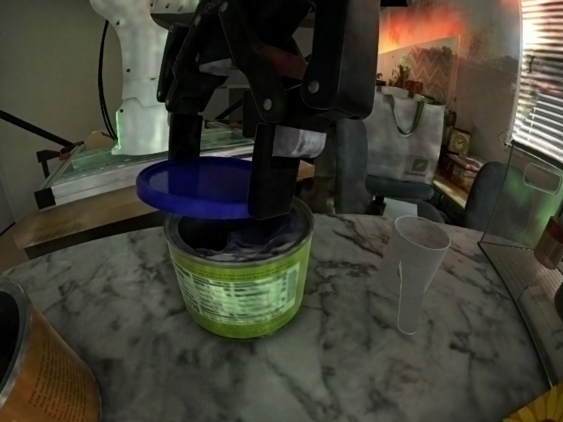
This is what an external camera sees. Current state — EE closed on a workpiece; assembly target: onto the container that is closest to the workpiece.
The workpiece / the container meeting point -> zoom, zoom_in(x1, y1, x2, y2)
zoom_in(80, 20, 430, 370)
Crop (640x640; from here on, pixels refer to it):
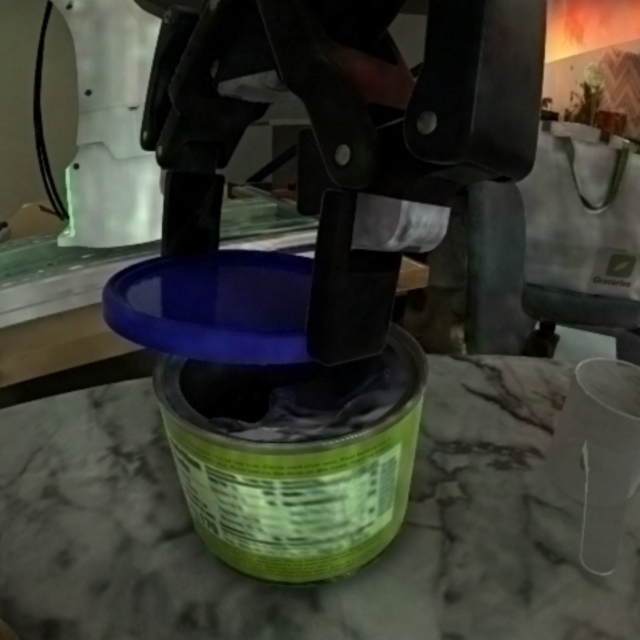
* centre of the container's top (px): [289, 354]
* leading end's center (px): [247, 303]
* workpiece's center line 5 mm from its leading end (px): [248, 287]
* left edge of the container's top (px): [153, 363]
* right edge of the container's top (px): [422, 345]
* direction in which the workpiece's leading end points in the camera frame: [-0.14, 0.91, 0.39]
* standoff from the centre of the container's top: 13.8 mm
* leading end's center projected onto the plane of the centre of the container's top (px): [250, 343]
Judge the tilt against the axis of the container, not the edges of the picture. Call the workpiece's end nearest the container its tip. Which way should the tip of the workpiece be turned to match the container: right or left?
Right
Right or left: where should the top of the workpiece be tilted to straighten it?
left
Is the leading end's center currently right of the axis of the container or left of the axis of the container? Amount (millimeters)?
left, 11.9 mm
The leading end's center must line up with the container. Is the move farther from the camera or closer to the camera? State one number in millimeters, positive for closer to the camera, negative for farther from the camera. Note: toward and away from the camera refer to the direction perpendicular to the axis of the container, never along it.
8.3
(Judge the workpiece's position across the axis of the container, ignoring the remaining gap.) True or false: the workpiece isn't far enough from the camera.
False
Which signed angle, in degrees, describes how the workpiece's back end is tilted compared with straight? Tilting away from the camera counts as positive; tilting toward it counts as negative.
+5°
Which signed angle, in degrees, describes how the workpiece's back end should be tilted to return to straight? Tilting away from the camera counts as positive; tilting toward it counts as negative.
-5°
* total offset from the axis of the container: 14.5 mm
